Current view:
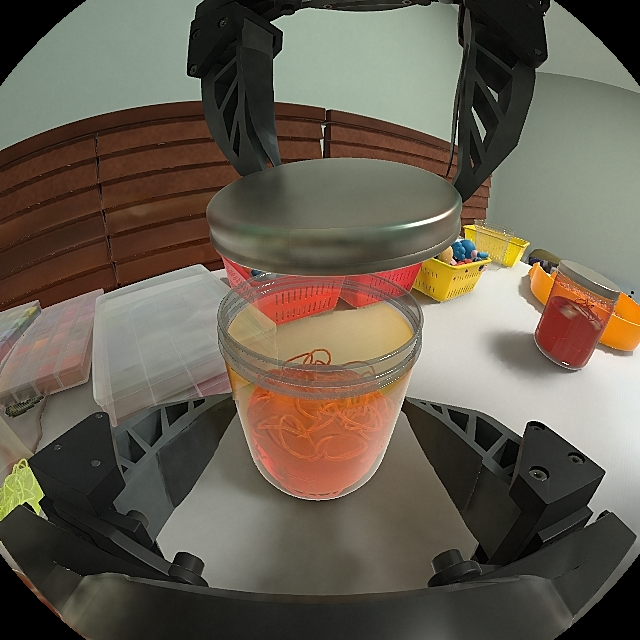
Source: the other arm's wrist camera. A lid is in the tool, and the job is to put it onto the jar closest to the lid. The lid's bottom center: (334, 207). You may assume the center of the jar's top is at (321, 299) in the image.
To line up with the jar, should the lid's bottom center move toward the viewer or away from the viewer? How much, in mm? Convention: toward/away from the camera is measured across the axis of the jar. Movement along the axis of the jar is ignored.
Away, 2.2 mm
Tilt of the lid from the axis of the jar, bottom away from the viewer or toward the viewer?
Away
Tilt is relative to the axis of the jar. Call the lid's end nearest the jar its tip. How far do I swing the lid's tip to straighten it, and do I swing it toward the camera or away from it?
13°, toward the camera
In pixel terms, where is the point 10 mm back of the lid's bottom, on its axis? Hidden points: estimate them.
(332, 179)
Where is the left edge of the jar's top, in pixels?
(222, 297)
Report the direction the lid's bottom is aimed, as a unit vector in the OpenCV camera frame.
[0.07, 0.71, 0.70]
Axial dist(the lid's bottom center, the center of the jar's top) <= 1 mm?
No
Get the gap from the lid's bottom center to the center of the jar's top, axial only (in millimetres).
36.4 mm
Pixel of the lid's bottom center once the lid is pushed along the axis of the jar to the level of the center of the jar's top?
(330, 302)
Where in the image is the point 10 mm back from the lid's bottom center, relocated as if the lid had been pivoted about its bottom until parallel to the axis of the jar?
(335, 178)
